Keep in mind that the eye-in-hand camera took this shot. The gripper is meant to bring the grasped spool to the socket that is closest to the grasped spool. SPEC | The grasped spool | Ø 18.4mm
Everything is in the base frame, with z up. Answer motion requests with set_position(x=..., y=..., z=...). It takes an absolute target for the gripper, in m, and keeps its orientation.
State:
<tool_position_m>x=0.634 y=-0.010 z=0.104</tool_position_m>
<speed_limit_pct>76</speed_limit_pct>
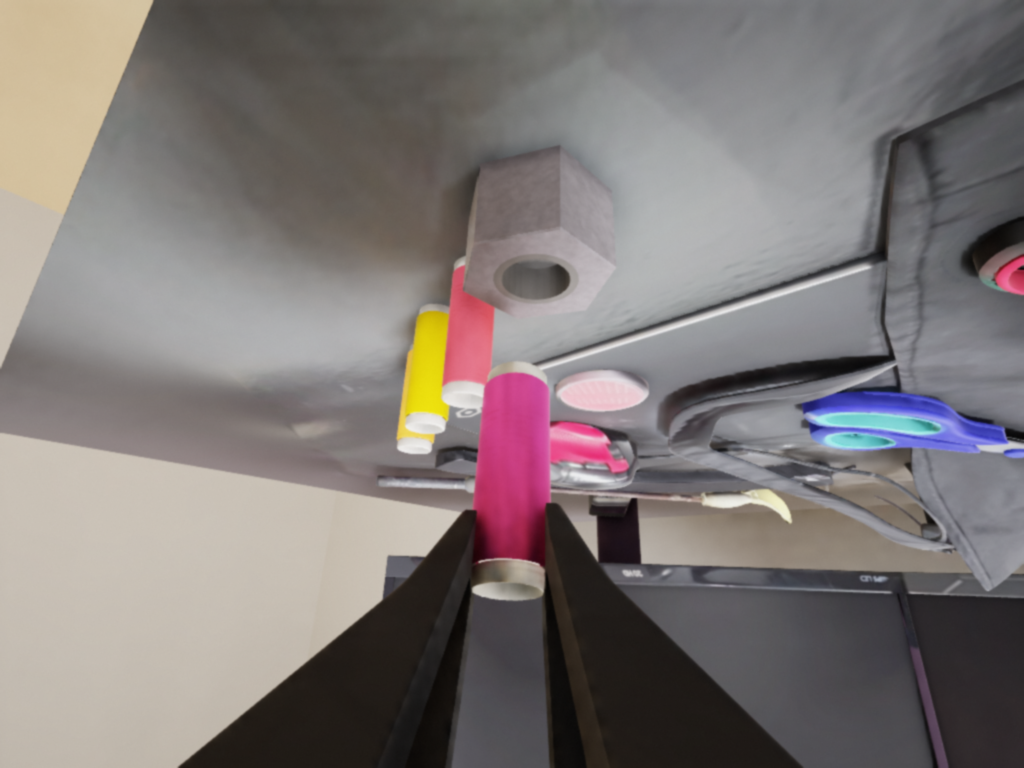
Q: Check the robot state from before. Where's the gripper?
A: x=0.634 y=-0.010 z=0.104
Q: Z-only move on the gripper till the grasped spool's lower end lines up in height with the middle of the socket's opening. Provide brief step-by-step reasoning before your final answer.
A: Now at x=0.634 y=-0.010 z=0.104
Move by x=0.000 y=0.000 z=-0.033
x: 0.634 + 0.000 = 0.634
y: -0.010 + 0.000 = -0.010
z: 0.104 - 0.033 = 0.071
=> set_position(x=0.634, y=-0.010, z=0.071)
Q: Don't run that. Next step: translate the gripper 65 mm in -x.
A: set_position(x=0.569, y=-0.010, z=0.104)
